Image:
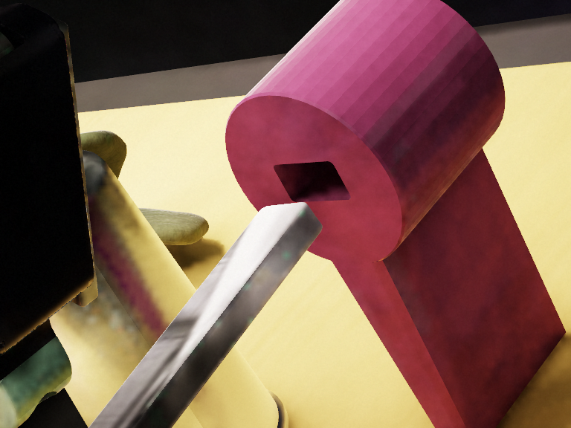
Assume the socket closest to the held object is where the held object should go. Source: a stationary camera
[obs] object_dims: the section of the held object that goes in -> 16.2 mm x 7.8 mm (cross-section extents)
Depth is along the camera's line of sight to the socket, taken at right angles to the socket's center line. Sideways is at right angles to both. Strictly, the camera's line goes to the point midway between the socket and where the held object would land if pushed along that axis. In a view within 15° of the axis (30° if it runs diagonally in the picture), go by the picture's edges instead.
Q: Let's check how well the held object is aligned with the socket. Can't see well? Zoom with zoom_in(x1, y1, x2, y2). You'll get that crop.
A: zoom_in(90, 118, 400, 428)
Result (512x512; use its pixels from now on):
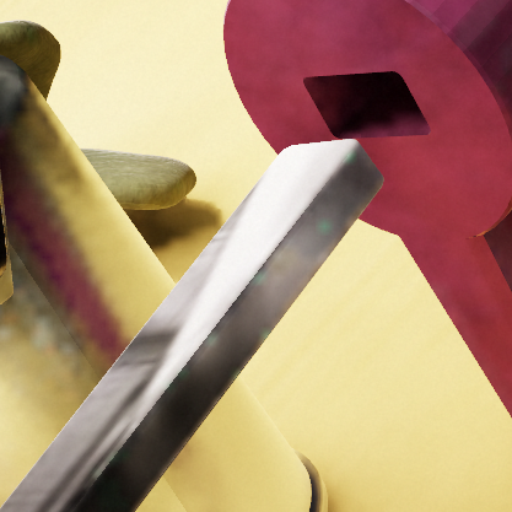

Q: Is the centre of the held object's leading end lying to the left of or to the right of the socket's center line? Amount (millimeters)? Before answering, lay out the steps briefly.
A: Leading end at (337, 158), socket at (366, 105)
Gap along the axis ≈ 10.1 mm
Pushed straight in, it lands at (378, 114)
Its miss has a component of 14.8 px to the right
Scale that way ≈ 7.27 px/mm
Offset = 14.8 / 7.27 = 2.0 mm
=> 2.0 mm right

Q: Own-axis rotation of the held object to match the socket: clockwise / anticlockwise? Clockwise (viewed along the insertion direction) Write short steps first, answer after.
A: Across its leading end, its midline runs from (322, 137) to (353, 180)
Matched to the socket, that would run from (324, 137) to (351, 180)
So it's rolled about 5° anticlockwise
=> clockwise

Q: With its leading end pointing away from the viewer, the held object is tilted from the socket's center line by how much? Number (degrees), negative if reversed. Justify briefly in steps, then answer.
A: Leading end at (337, 158)
50 mm back along its center line: (138, 415)
If it were straight, that would be at (120, 398)
The difference has a component of 1.1 px away from the viewer
At about 3.85 px/mm, that's 1.1 / 3.85 = 0.3 mm
Its back end leans asin(0.3 / 50) = 0° that way
=> 0

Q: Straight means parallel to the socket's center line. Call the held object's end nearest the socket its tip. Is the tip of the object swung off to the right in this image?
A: No.

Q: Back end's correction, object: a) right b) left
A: b

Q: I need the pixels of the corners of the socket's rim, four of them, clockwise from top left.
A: (300, 77), (398, 70), (433, 134), (334, 139)

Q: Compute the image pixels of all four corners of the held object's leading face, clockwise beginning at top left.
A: (284, 143), (361, 130), (392, 174), (315, 186)

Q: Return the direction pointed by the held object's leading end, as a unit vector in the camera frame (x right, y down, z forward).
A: [0.51, -0.65, 0.56]

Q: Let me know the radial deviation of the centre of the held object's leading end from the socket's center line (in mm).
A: 2.1
